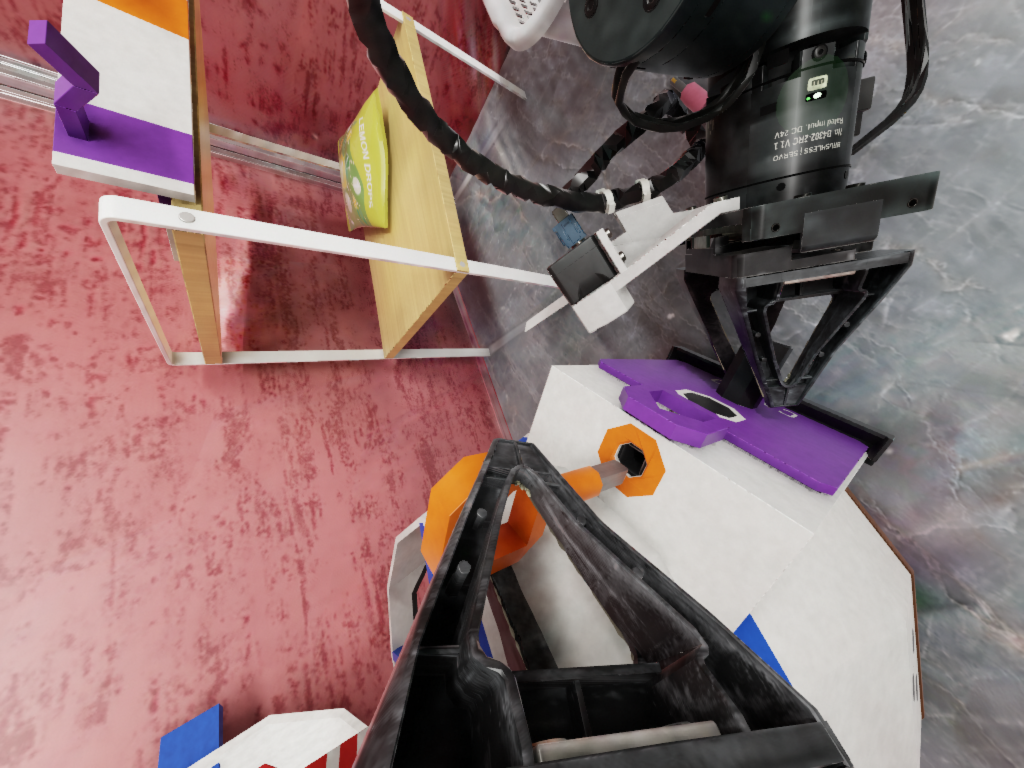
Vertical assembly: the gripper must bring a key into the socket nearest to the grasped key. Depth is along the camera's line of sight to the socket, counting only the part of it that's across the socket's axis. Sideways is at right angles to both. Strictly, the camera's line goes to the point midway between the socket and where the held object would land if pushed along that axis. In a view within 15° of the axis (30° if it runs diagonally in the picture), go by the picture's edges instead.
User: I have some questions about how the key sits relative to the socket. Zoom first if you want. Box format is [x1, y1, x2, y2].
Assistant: [580, 400, 680, 500]
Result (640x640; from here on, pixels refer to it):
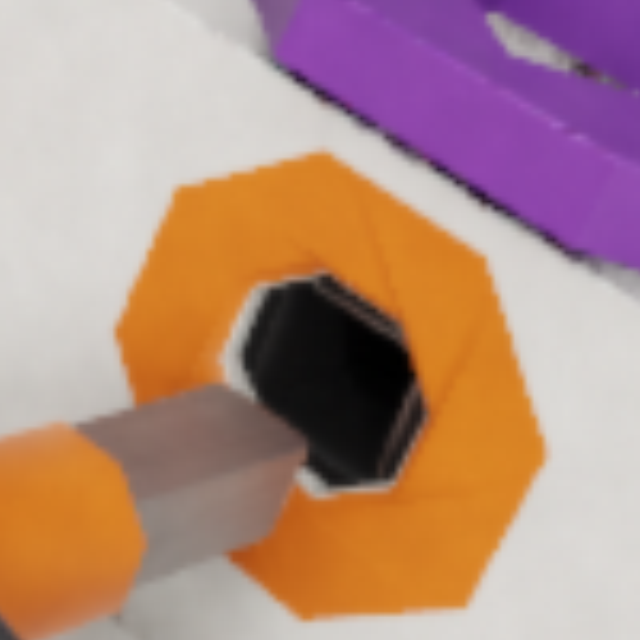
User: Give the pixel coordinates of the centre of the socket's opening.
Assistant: [312, 387]
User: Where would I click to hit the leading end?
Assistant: [266, 450]
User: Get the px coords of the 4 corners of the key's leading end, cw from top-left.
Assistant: [243, 383], [322, 438], [289, 518], [213, 461]
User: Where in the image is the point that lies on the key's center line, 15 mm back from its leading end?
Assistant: [133, 495]
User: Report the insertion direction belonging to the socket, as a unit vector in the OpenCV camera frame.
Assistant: [0.78, -0.04, 0.63]
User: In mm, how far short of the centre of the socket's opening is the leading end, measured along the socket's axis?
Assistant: 4 mm
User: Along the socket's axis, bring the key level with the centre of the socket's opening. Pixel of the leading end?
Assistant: [301, 437]
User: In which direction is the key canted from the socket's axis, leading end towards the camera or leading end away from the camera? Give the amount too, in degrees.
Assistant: 0.9° towards
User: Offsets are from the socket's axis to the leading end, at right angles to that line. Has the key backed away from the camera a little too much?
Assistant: Yes
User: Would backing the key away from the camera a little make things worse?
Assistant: Yes
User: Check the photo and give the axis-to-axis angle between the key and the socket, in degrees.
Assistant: 0.9
